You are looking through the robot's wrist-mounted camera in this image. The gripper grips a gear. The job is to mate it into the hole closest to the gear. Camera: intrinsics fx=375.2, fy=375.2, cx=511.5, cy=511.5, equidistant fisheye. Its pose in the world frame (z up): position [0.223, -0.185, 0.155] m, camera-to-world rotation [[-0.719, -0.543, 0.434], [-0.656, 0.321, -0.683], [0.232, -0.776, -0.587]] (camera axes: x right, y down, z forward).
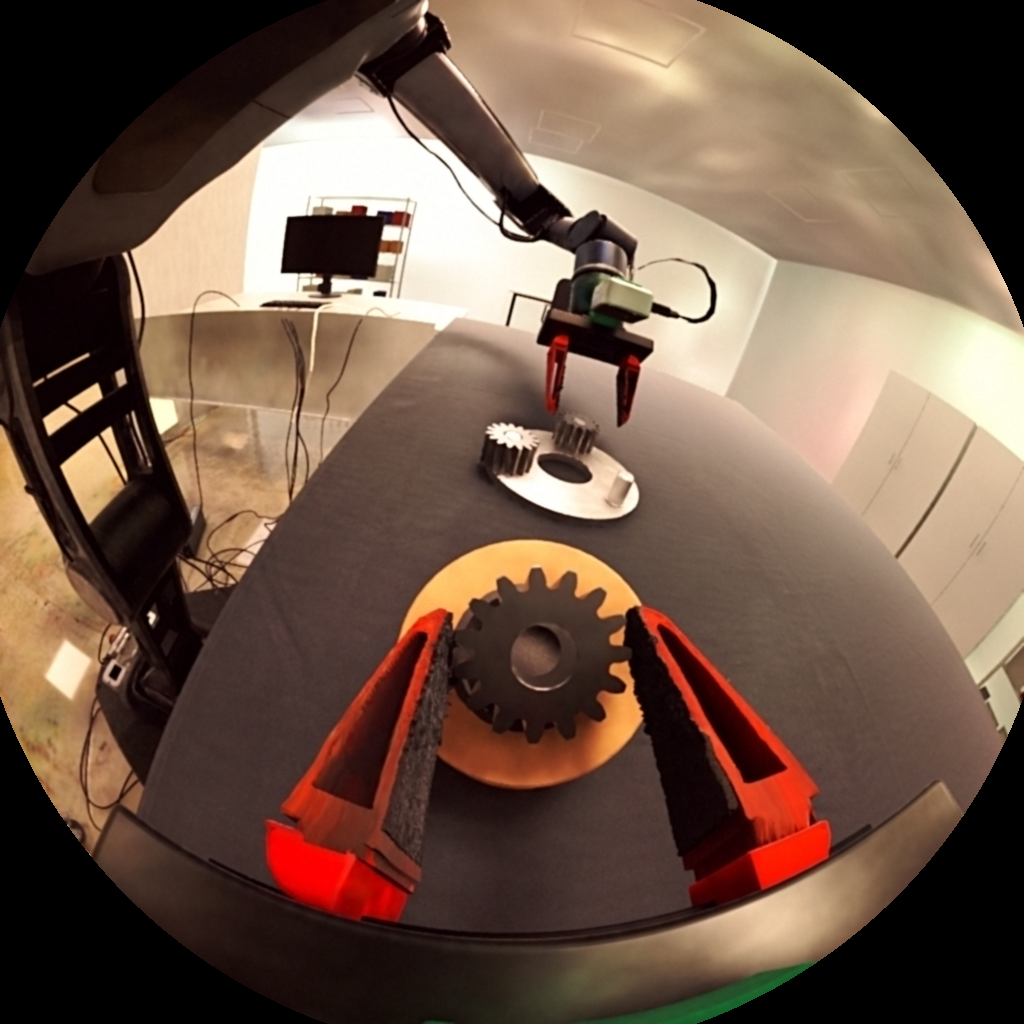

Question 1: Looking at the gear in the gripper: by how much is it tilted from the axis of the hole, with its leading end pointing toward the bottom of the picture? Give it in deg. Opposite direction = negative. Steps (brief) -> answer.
Leading end at [535, 650]
20 mm back along its center line: [542, 654]
If it were straight, that would be at [535, 630]
The difference has a component of 23.9 px toward the bottom of the picture
At about 3.93 px/mm, that's 23.9 / 3.93 = 6.1 mm
Its tail end leans asin(6.1 / 20) = 18° that way, so its leading end points toward the top of the picture
Answer: -18
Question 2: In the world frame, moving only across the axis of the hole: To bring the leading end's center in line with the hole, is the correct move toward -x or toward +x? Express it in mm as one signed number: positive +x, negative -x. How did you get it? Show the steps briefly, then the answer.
Move to the right ≈ -2.9 mm, along [-0.72, -0.64, 0.28]
Move toward the bottom of the picture ≈ -1.0 mm, along [-0.69, 0.66, -0.29]
x: -2.9 × -0.72 + -1.0 × -0.69 = 2.8 mm
Answer: 2.8
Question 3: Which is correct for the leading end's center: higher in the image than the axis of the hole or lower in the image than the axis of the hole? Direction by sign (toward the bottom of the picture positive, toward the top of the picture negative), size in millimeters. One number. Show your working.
Leading end at [535, 650], hole at [525, 654]
Gap along the axis ≈ 8.3 mm
Pushed straight in, it lands at [535, 656]
Its miss has a component of 3.0 px toward the bottom of the picture
Scale that way ≈ 3.05 px/mm
Offset = 3.0 / 3.05 = 1.0 mm
Answer: 1.0
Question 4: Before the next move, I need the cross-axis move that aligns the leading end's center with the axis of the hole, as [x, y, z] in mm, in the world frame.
[2.8, 1.2, -0.5]
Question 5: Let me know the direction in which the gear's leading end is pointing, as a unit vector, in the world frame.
[0.26, -0.54, -0.80]
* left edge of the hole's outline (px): [457, 654]
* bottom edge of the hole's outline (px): [526, 722]
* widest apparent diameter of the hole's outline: 136 px
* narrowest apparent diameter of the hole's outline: 129 px
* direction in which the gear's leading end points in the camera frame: [-0.02, 0.31, 0.95]
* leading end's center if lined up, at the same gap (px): [525, 647]
